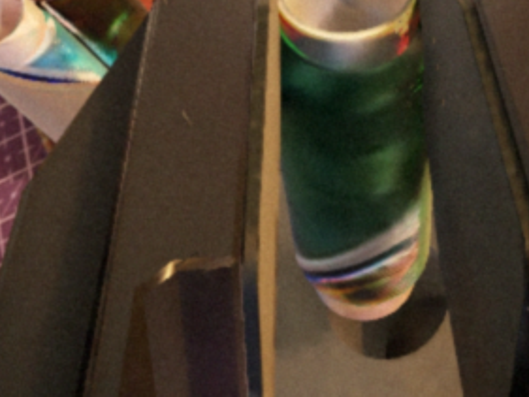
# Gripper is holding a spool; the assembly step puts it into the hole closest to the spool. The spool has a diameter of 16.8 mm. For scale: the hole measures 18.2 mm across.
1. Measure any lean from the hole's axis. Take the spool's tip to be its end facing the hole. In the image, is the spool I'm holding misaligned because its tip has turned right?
No

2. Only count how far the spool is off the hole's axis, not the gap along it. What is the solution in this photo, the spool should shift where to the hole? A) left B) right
A

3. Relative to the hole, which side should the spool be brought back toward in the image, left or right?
Left

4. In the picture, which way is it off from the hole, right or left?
right

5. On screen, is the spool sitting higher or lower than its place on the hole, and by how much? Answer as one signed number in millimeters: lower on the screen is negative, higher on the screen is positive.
-2.1 mm

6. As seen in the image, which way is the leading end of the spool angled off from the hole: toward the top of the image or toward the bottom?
bottom

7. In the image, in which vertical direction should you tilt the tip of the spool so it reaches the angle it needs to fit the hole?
Up
